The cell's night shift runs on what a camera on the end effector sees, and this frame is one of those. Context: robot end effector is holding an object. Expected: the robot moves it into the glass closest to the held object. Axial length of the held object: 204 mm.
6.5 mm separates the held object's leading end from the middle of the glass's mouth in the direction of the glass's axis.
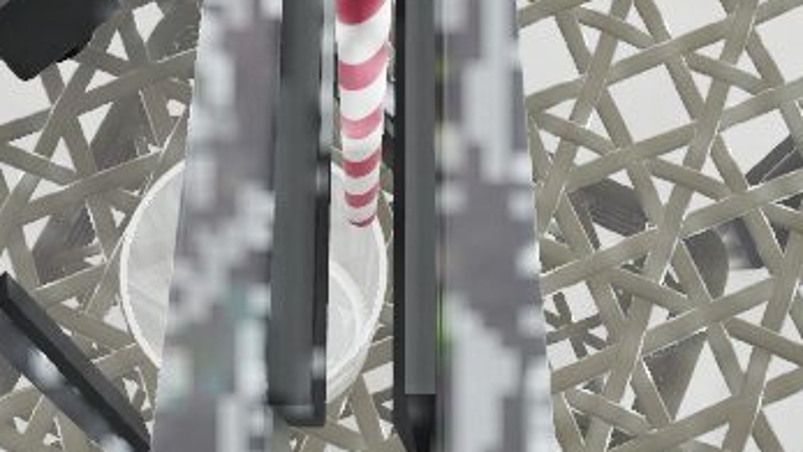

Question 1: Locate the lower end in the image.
[361, 211]
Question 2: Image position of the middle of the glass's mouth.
[253, 267]
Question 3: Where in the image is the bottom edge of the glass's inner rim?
[249, 397]
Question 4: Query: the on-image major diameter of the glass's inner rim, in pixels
255
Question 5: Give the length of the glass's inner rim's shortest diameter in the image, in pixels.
246
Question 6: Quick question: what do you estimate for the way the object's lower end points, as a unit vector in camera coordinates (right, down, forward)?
[0.00, 0.28, 0.96]
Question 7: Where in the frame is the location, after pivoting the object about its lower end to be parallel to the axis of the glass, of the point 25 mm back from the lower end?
[361, 184]
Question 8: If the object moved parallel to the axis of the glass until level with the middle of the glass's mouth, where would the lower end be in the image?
[361, 218]
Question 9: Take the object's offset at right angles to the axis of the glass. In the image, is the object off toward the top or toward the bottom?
Top
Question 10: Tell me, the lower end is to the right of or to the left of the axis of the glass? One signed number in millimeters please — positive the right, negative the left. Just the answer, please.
23
